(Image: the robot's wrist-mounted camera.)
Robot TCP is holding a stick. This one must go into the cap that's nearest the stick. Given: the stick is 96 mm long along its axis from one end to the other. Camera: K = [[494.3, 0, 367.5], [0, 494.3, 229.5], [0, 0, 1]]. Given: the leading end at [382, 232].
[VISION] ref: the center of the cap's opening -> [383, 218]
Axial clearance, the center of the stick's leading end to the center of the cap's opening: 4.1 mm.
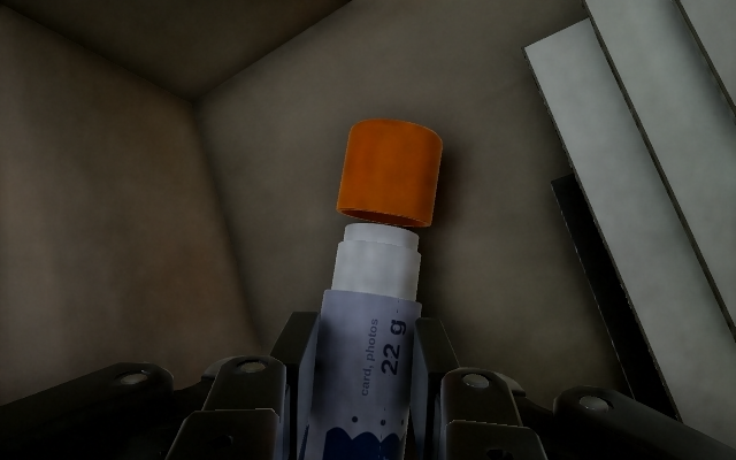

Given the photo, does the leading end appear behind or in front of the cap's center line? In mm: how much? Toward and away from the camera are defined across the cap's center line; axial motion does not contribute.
Unclear from this view: probably between 3.0 mm in front and 10.0 mm behind. A closer look or another angle would help.
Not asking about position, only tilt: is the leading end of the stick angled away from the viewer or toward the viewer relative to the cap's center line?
Away
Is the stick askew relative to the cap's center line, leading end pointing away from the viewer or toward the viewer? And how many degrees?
Away, 7.4°
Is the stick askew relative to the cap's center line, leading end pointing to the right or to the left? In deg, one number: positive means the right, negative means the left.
-1.0
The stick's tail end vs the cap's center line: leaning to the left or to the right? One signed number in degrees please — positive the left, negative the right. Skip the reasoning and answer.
-1.0
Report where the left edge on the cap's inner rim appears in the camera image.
[341, 211]
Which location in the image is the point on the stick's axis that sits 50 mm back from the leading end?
[355, 420]
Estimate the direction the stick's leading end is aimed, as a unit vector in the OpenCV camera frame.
[0.14, -0.97, 0.21]
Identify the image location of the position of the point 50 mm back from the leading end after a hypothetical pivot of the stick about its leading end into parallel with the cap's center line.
[353, 414]
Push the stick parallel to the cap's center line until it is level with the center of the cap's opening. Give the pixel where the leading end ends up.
[384, 218]
